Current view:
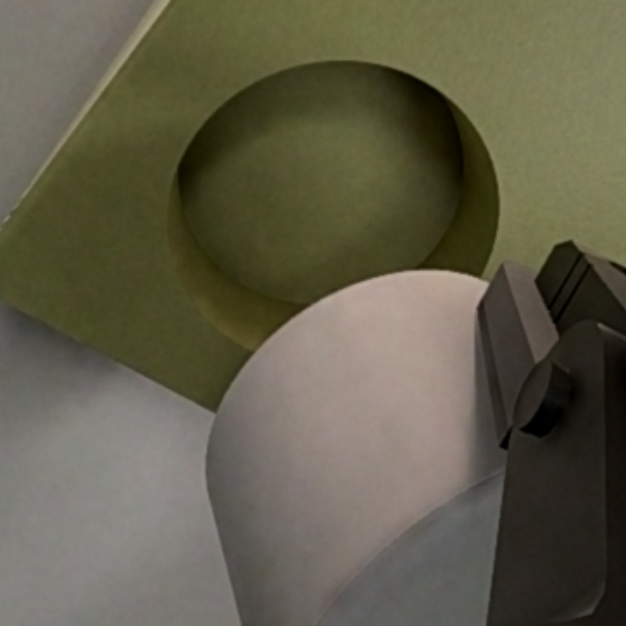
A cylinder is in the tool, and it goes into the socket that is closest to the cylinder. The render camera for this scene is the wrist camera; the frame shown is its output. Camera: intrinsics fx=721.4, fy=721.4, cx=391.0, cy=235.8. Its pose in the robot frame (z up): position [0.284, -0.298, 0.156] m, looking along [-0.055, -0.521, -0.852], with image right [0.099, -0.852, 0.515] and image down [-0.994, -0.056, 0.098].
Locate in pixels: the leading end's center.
x=386, y=426
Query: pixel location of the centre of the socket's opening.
x=340, y=227
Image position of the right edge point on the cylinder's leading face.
x=539, y=354
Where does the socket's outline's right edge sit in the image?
x=498, y=183
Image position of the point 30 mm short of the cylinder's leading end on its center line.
x=485, y=591
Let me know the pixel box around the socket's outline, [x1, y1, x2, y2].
[167, 60, 499, 365]
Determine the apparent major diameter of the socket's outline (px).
335 px
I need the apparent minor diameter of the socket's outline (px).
302 px
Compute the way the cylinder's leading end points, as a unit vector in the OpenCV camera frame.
[-0.39, -0.42, 0.82]
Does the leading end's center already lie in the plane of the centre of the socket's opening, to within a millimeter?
No
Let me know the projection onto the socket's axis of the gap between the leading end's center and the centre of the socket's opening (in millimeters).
23.0 mm
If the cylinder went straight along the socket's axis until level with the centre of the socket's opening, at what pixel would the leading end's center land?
x=363, y=342
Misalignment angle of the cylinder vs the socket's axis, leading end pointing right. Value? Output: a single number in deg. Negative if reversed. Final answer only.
-11.6
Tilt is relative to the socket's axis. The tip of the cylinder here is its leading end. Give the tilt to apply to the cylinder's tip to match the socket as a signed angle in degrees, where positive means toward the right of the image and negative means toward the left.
+11.6°
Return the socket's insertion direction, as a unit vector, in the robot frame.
[0.35, -0.28, -0.89]
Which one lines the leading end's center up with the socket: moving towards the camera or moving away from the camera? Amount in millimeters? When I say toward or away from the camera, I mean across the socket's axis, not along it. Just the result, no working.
Towards, 22.9 mm
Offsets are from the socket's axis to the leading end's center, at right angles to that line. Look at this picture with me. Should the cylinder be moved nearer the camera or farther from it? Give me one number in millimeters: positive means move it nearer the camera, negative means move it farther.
+22.9 mm
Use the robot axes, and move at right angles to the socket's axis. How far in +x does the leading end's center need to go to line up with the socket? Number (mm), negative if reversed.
+20.3
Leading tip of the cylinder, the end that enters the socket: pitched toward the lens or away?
Toward the lens
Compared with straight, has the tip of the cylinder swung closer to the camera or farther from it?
closer
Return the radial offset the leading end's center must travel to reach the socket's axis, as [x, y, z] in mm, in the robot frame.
[20.3, 9.4, 5.0]
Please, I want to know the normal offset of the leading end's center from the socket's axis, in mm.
23.0 mm
